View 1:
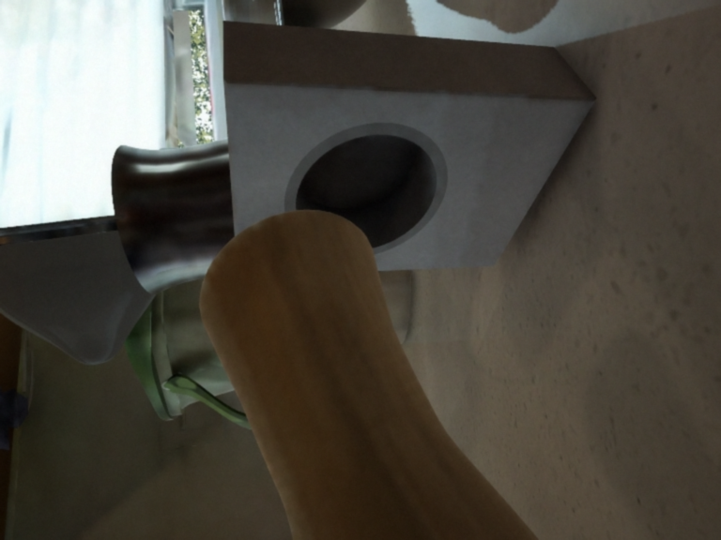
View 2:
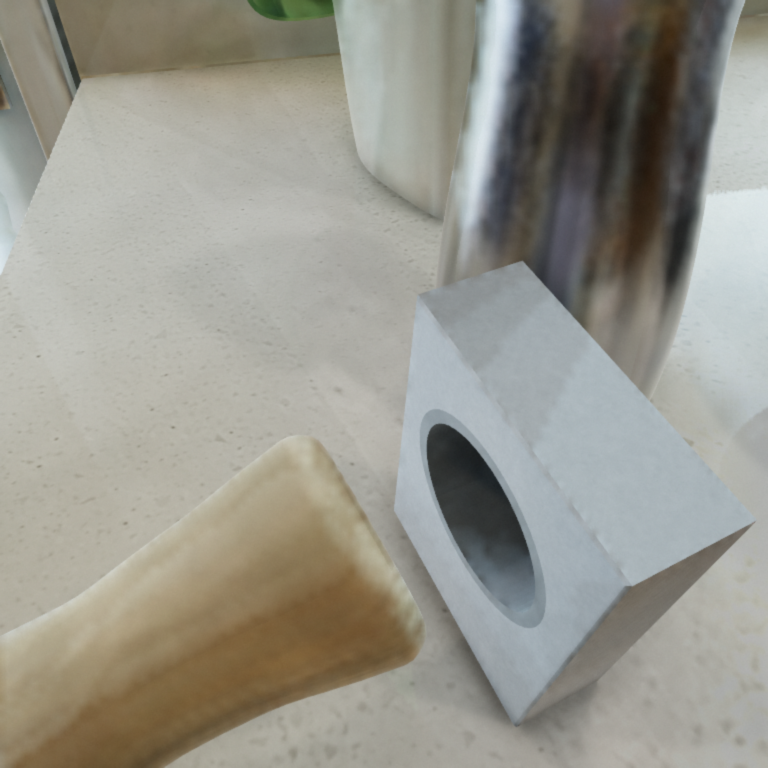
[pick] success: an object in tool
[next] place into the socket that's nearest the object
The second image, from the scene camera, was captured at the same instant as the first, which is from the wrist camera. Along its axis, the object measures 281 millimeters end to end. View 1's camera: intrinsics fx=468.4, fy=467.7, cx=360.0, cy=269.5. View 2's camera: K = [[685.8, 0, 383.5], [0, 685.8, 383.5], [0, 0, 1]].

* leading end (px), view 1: (283, 273)
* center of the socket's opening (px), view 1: (366, 200)
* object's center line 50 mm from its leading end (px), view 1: (371, 475)
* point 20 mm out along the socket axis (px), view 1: (380, 251)
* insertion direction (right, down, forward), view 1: [-0.18, -0.79, 0.59]
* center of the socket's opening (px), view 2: (475, 516)
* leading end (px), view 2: (372, 528)
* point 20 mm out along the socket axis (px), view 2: (398, 550)
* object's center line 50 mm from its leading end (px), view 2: (123, 681)
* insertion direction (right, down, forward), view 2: [0.90, -0.32, 0.31]
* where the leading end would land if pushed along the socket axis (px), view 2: (507, 470)
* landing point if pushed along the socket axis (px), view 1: (275, 188)

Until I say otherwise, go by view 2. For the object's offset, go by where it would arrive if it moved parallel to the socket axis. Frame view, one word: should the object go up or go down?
down

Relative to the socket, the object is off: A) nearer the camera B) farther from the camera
A

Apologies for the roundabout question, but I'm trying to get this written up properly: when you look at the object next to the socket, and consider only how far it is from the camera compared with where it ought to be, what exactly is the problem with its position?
It's too close to the camera

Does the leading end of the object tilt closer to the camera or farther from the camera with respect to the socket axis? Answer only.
closer

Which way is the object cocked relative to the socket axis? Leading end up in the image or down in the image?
up

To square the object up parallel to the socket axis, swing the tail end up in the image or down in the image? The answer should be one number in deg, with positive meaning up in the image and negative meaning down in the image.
8

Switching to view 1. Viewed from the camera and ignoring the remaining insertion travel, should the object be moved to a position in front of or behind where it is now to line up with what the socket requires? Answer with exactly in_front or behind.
behind

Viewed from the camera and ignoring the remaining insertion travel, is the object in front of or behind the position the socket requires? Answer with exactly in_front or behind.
in_front
